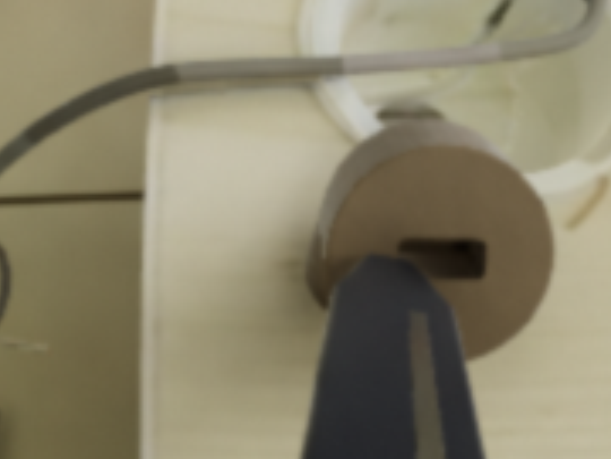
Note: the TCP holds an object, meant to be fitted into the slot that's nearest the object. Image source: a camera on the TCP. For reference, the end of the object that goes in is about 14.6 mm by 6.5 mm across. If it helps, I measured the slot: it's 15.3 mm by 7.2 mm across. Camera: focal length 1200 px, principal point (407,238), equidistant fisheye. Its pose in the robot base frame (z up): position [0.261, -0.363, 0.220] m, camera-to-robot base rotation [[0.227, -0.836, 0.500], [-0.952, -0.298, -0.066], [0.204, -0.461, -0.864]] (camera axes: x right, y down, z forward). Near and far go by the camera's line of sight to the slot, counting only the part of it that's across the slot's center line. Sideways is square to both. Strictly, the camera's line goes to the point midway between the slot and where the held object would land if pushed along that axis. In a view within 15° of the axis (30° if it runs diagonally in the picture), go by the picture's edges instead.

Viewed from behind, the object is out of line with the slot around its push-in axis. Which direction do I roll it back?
Counterclockwise
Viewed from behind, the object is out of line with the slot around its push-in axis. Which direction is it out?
Clockwise
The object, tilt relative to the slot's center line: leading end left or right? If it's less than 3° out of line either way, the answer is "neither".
right
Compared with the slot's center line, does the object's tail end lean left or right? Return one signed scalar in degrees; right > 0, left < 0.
-6
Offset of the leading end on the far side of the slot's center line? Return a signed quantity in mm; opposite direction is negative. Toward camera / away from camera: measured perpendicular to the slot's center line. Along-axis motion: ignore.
-3.5
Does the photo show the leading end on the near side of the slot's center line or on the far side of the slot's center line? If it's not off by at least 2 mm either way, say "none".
near side
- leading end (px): (389,263)
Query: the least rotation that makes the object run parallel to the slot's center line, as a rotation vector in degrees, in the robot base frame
[3, 3, 3]
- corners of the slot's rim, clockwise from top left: (398,238), (487,239), (484,280), (396,279)
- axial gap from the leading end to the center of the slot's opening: 2.1 mm
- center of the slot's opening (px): (442,259)
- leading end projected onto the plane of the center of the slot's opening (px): (388,260)
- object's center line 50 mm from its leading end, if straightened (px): (426,378)
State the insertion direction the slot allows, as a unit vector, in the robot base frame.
[0.68, 0.12, -0.72]
